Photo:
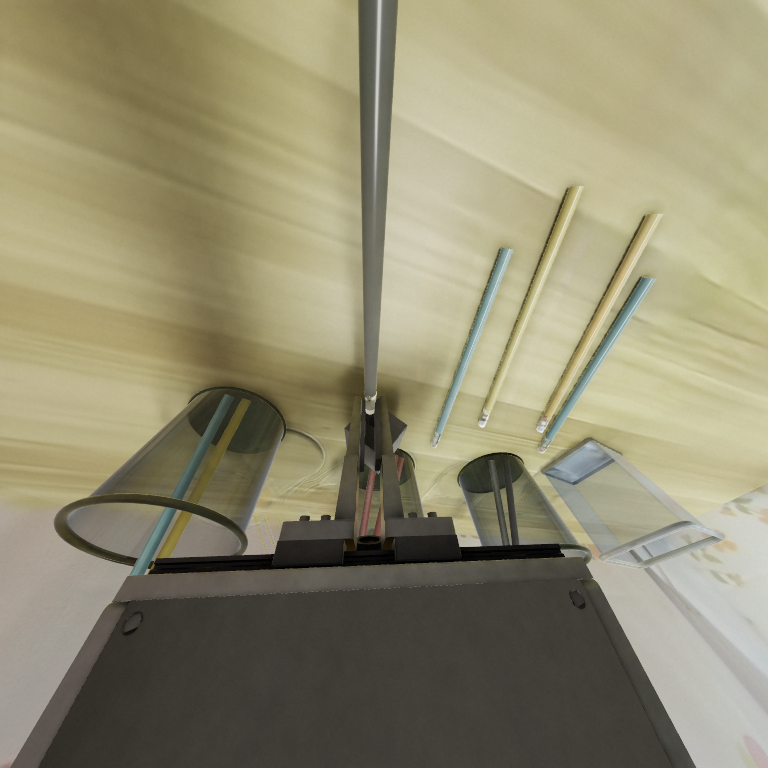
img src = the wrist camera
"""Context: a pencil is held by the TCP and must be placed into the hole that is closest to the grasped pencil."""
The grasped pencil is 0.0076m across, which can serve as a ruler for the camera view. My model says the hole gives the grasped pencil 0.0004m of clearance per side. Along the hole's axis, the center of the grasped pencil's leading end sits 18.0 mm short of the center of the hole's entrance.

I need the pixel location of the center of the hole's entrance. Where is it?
(373, 421)
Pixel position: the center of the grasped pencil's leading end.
(370, 410)
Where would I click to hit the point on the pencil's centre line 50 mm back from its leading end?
(371, 362)
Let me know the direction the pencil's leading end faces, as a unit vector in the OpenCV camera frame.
[-0.06, 0.59, 0.80]
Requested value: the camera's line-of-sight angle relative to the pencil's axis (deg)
30°
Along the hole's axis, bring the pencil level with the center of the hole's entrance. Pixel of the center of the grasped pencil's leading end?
(369, 422)
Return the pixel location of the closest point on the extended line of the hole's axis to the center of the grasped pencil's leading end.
(375, 409)
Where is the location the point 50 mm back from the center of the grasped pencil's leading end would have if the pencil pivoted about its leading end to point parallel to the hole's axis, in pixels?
(374, 362)
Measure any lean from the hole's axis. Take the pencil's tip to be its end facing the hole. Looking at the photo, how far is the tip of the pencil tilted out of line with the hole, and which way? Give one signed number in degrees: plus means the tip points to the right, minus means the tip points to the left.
2°
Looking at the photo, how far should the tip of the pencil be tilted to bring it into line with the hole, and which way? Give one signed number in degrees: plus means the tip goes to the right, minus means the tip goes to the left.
-2°
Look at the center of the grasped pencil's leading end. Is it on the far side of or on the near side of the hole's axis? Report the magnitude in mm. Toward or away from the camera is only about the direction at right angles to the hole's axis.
near side, 1 mm
